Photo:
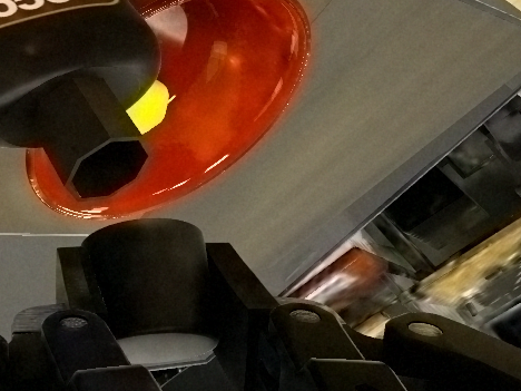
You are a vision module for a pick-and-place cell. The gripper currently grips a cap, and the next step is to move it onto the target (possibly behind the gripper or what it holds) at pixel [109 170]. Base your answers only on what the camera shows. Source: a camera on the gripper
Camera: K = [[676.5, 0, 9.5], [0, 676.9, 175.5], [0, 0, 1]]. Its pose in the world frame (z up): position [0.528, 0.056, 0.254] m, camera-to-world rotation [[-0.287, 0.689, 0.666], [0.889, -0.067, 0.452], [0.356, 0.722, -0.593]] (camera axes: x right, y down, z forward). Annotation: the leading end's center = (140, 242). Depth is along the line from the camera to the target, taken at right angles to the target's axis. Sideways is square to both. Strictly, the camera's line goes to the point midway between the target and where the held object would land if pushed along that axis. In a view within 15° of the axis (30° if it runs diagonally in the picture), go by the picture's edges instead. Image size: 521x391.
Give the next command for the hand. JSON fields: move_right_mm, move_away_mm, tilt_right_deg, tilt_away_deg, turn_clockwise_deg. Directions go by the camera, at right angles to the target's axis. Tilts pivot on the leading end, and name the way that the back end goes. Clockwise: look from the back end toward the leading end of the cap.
{"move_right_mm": 2.7, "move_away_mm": -4.9, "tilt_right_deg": 22, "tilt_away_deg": -2, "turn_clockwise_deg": 0}
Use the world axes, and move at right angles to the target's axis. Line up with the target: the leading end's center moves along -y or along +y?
-y
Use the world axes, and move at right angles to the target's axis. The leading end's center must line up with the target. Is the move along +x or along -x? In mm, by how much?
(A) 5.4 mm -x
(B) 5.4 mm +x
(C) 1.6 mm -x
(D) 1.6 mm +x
A
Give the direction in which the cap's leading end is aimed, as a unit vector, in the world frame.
[-0.28, 0.25, -0.93]
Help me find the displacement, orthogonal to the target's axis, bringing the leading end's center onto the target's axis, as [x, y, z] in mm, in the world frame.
[-5.4, -1.3, 0.0]
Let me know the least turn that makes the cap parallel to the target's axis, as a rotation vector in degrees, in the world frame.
[-15, -17, 0]
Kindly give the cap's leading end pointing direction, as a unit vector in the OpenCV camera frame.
[-0.02, -0.88, 0.48]
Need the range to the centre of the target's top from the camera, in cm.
17.7 cm
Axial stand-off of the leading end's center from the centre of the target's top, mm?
19.8 mm
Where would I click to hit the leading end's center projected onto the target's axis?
(145, 229)
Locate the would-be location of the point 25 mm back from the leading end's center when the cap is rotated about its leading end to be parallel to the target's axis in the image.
(193, 329)
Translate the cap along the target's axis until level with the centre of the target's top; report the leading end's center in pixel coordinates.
(105, 184)
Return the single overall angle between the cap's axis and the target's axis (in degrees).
22 deg
